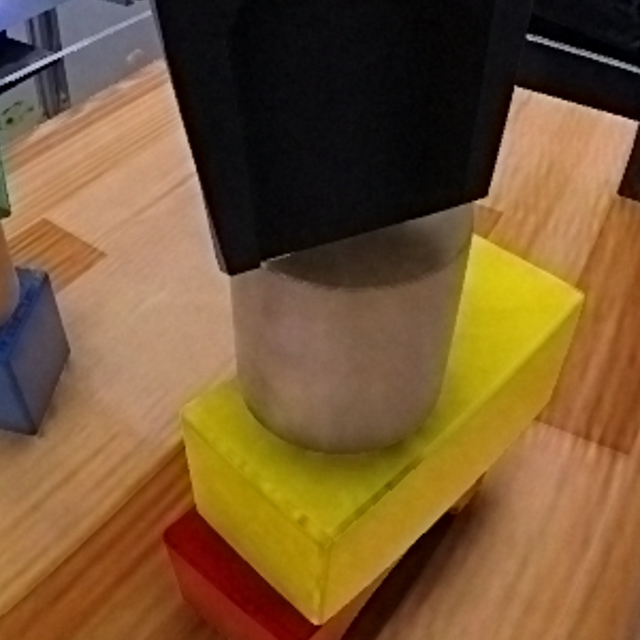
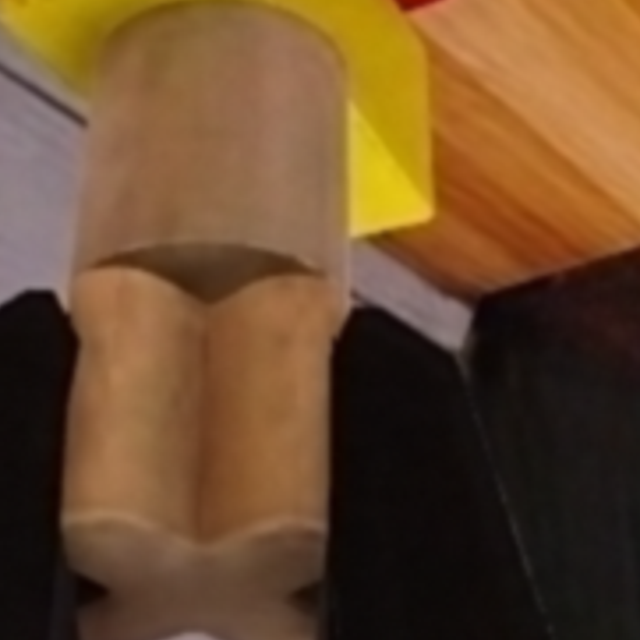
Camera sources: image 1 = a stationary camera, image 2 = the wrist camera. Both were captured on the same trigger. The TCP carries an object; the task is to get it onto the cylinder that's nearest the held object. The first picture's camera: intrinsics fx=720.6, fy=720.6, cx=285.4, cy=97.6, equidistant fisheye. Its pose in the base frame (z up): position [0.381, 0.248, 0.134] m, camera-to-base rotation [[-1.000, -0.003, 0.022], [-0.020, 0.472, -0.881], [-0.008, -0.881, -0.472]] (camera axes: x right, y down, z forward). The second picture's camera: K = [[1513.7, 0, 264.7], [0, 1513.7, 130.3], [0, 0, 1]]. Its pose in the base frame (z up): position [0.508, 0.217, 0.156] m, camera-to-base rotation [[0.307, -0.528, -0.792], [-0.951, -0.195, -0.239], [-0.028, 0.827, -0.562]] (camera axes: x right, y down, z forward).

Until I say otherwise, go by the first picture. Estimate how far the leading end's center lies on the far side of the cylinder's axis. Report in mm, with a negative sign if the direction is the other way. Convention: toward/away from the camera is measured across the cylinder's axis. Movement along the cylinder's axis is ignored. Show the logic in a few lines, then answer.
The first picture: leading end at (325, 164), cylinder at (350, 203)
The second picture: leading end at (205, 351), cylinder at (208, 311)
Let g be the gap along the axis, d the offset away from the first picture's camera, and s the offset to the right in the first picture
s ≈ -2.9 mm
In the first picture it looks 4.1 mm out along the axis: 0.8 g + 0.59 d + 0.01 s = 4.1
In the second picture it looks -0.1 mm across the axis (right is positive): 0.95 d - 0.31 s = -0.1
Solving: g = 5.9 mm, d = -1.1 mm
Final answer: -1.1
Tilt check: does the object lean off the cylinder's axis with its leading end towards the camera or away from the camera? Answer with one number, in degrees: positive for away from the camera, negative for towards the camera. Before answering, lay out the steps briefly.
Leading end at (325, 164)
10 mm back along its center line: (313, 82)
If it were straight, that would be at (327, 80)
The difference has a component of 1.4 px towards the camera
At about 4.52 px/mm, that's 1.4 / 4.52 = 0.3 mm
Its tail end leans asin(0.3 / 10) = 2° that way, so its leading end points away from the camera
Final answer: 2
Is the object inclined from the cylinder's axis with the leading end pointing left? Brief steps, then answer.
Leading end at (325, 164)
10 mm back along its center line: (313, 82)
If it were straight, that would be at (327, 80)
The difference has a component of 13.7 px left
At about 9.97 px/mm, that's 13.7 / 9.97 = 1.4 mm
Its tail end leans asin(1.4 / 10) = 8° that way, so its leading end points right
Final answer: No
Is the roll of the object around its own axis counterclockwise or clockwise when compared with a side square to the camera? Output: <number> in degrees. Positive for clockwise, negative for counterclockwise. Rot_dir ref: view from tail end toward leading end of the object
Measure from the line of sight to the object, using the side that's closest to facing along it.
-12
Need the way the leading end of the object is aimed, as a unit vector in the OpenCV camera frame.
[0.15, 0.86, 0.48]
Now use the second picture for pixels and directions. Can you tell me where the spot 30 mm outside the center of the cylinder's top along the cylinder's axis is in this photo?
(192, 610)
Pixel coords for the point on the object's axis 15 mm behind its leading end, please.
(199, 490)
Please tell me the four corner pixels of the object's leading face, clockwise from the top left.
(66, 263), (351, 274), (326, 427), (76, 418)
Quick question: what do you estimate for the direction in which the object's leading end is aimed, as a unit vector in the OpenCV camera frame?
[0.01, -0.74, 0.67]
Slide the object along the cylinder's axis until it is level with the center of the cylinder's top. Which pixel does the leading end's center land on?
(208, 296)
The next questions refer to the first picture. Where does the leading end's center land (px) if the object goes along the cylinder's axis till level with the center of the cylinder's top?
(324, 208)
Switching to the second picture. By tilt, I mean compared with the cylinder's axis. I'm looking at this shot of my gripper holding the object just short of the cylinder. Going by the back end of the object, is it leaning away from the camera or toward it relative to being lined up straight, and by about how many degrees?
Toward the camera, 8°
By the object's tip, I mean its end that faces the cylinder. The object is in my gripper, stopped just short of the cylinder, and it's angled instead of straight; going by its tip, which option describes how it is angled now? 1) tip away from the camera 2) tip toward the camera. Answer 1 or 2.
1
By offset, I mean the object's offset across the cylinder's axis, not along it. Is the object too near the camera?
Yes
